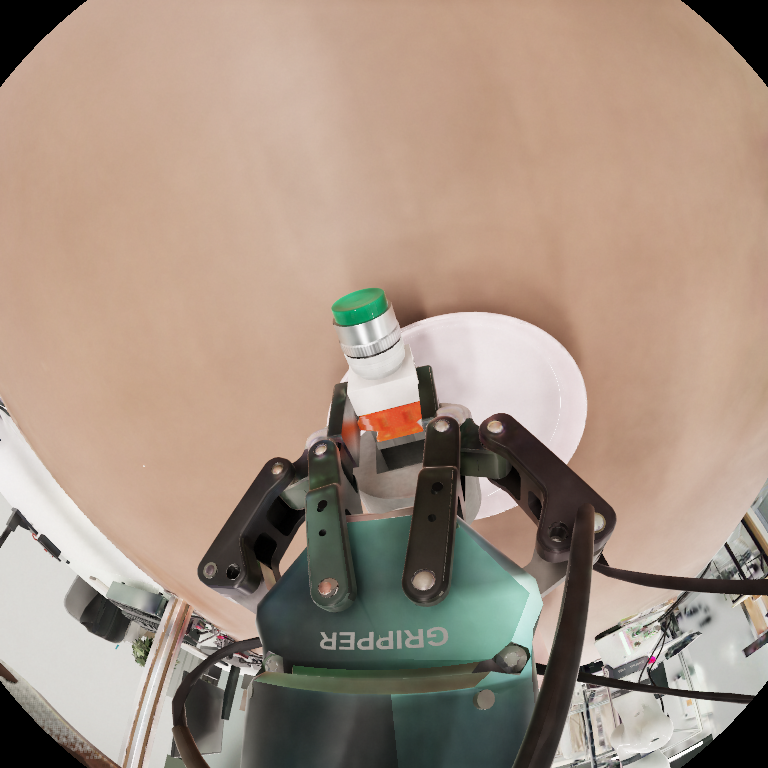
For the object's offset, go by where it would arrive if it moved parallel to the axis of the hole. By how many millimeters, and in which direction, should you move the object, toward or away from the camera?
4.8 mm toward the camera

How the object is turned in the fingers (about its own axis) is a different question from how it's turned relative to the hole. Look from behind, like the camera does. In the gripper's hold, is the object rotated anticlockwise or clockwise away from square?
It's rotated anticlockwise by 3 degrees.

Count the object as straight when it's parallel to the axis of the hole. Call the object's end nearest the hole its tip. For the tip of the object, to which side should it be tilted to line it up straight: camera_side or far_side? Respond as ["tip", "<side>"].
["tip", "camera_side"]

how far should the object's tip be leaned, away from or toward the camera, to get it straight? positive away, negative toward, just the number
-6°

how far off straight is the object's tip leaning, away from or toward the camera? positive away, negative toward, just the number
+6°
